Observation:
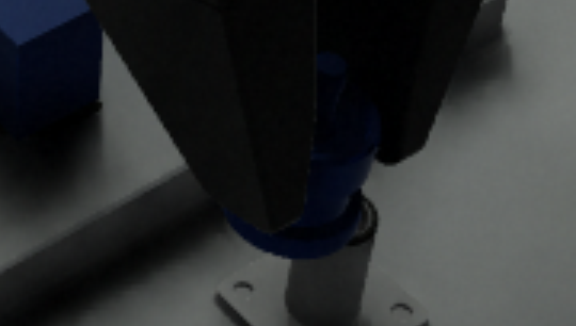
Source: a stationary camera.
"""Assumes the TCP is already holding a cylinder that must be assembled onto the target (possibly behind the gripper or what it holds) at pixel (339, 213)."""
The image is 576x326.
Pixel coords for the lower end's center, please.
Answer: (288, 207)

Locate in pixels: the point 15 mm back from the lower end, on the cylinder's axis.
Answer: (316, 112)

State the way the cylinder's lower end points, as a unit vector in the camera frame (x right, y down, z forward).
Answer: [-0.04, 0.71, 0.70]

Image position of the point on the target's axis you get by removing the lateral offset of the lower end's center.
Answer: (342, 197)

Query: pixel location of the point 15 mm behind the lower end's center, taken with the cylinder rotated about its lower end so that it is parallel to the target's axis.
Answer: (304, 109)

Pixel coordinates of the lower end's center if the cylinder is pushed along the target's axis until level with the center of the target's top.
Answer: (286, 223)

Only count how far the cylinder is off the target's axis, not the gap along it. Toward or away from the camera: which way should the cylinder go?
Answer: Away from the camera

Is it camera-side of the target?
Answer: Yes.

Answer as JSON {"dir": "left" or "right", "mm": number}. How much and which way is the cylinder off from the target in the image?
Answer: {"dir": "left", "mm": 5.2}

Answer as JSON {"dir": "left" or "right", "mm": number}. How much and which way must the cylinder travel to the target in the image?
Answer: {"dir": "right", "mm": 5.2}

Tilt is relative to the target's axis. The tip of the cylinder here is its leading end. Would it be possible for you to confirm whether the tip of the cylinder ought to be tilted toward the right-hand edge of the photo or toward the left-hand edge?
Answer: It ought to be tilted toward the right-hand edge.
